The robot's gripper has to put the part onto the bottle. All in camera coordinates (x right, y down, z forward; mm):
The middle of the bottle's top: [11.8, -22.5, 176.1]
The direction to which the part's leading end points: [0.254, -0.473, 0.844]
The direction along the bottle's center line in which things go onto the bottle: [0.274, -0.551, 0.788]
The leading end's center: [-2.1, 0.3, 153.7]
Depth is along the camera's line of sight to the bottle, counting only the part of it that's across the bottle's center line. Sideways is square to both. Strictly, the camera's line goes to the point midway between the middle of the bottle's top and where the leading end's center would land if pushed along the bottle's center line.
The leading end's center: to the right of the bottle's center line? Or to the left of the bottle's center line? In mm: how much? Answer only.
2.2 mm left

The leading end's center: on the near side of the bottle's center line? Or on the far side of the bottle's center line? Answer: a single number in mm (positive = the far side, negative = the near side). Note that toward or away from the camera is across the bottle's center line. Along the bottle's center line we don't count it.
7.2

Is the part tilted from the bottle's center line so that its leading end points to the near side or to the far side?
Far side
